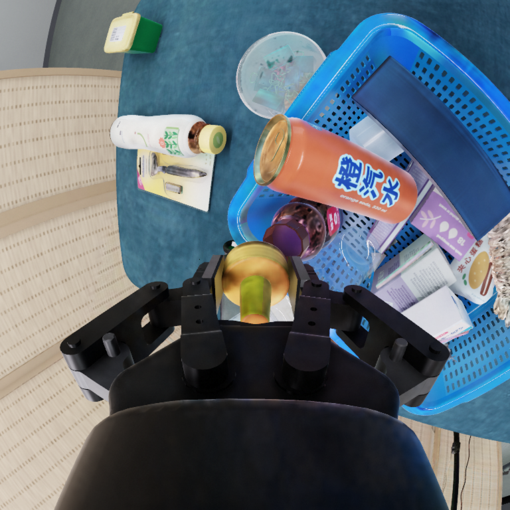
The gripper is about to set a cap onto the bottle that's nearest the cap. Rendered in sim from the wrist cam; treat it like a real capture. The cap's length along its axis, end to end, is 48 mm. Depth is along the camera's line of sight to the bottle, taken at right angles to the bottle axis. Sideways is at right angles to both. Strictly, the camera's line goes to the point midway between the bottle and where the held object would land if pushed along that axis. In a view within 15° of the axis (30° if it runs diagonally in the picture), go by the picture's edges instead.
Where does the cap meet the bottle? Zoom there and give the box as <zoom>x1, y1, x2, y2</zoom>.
<zoom>140, 190, 320, 370</zoom>
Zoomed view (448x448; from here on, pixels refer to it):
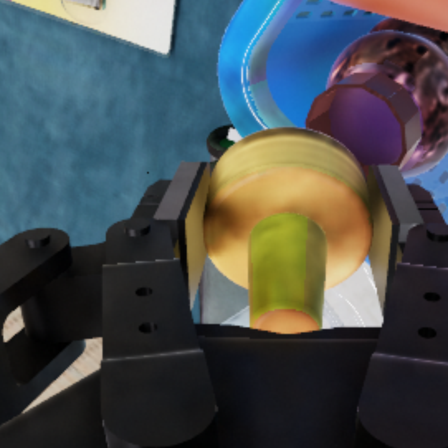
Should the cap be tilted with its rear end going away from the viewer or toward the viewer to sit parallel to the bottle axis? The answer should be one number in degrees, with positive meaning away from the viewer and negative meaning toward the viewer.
12
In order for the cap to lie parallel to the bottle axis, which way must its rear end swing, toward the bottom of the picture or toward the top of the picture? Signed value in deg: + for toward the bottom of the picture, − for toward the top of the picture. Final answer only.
-27
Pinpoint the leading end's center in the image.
(288, 191)
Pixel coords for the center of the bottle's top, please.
(353, 136)
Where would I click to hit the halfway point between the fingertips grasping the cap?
(288, 207)
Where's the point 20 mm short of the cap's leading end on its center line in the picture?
(287, 242)
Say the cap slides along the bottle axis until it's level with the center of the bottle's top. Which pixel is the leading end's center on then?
(353, 137)
